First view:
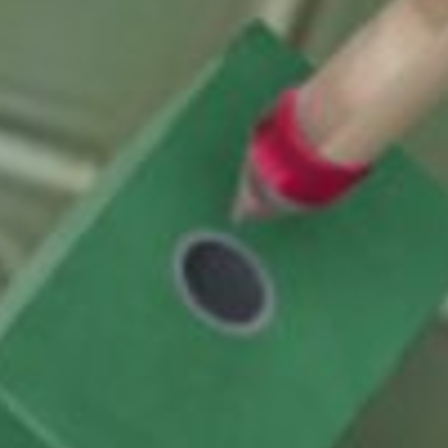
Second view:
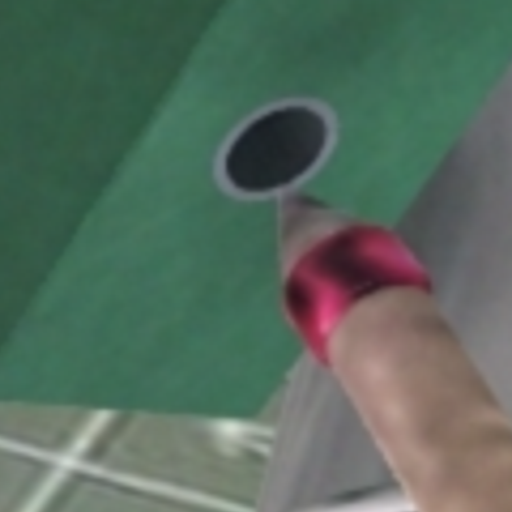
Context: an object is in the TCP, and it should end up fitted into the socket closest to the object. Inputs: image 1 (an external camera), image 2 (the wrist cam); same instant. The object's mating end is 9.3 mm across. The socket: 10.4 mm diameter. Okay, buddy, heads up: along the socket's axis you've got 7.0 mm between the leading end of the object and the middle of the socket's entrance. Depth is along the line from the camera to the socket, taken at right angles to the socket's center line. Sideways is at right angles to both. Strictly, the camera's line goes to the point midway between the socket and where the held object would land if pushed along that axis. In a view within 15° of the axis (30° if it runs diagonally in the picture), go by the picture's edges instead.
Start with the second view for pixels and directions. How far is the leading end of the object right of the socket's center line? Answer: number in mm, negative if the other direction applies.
-1.5
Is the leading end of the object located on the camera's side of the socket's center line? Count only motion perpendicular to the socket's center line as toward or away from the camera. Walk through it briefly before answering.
The second view: leading end at [282, 188], socket at [276, 149]
The first view: leading end at [235, 220], socket at [223, 282]
Let g be the gap along the axis, d the offset away from the second view's camera, and s the offset to the right in the second view
s ≈ -1.5 mm
In the second view it looks 3.2 mm out along the axis: 0.78 g + 0.63 d = 3.2
In the first view it looks 5.4 mm out along the axis: 0.73 g - 0.32 d + 0.6 s = 5.4
Solving: g = 7.0 mm, d = -3.6 mm
Answer: yes
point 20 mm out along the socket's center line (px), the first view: [325, 187]
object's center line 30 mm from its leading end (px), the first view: [389, 73]
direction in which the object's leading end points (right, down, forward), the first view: [-0.49, 0.49, 0.73]
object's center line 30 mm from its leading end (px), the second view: [431, 425]
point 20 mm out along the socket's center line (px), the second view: [372, 297]
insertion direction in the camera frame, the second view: [-0.48, -0.70, 0.53]
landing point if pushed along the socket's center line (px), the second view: [249, 137]
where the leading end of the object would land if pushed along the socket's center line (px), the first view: [200, 253]
